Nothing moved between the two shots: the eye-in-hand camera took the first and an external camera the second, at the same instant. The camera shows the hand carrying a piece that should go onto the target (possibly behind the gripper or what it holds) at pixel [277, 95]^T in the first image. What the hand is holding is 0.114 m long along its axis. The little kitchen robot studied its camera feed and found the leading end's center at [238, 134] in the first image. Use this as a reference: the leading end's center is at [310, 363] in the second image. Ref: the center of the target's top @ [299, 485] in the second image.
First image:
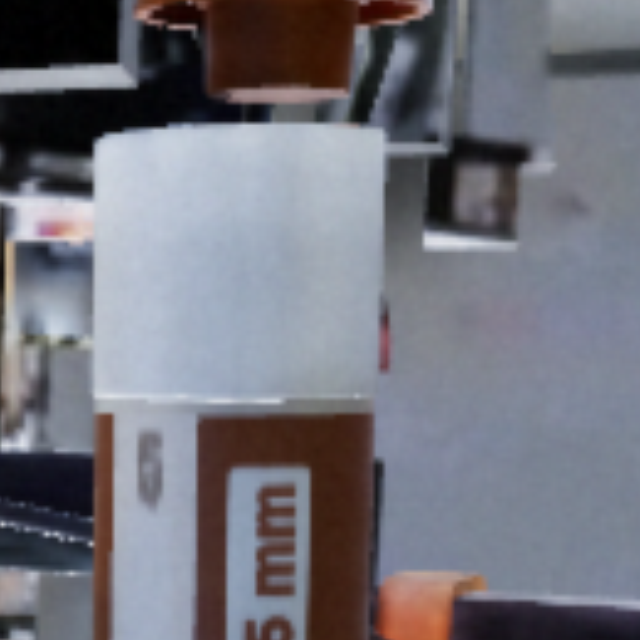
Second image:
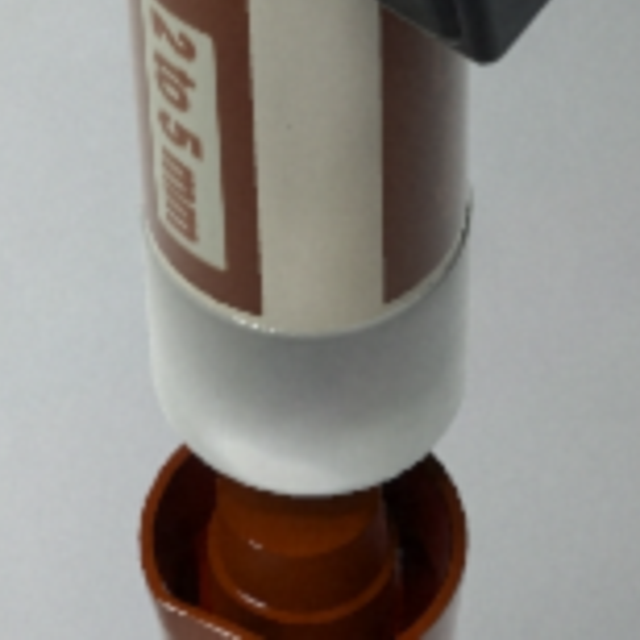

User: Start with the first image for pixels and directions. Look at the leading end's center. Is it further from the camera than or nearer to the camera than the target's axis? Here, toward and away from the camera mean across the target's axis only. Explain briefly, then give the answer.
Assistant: The first image: leading end at [238, 134], target at [277, 95]
The second image: leading end at [310, 363], target at [299, 485]
Let g be the gap along the axis, d the offset away from the first image's camera, and s the offset to the right in the first image
s ≈ -2.3 mm
In the first image it looks 2.4 mm out along the axis: 1.0 g + 0.1 d = 2.4
In the second image it looks 6.8 mm out along the axis: 0.54 g - 0.72 d - 0.44 s = 6.8
Solving: g = 3.0 mm, d = -5.8 mm
Answer: Nearer
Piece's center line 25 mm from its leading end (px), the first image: [230, 529]
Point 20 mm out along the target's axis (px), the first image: [265, 403]
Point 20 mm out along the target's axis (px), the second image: [286, 282]
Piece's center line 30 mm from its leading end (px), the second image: [299, 46]
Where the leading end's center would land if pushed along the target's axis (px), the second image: [312, 392]
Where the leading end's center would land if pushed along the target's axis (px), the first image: [240, 86]

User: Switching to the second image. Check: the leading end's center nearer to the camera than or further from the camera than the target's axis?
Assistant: Further
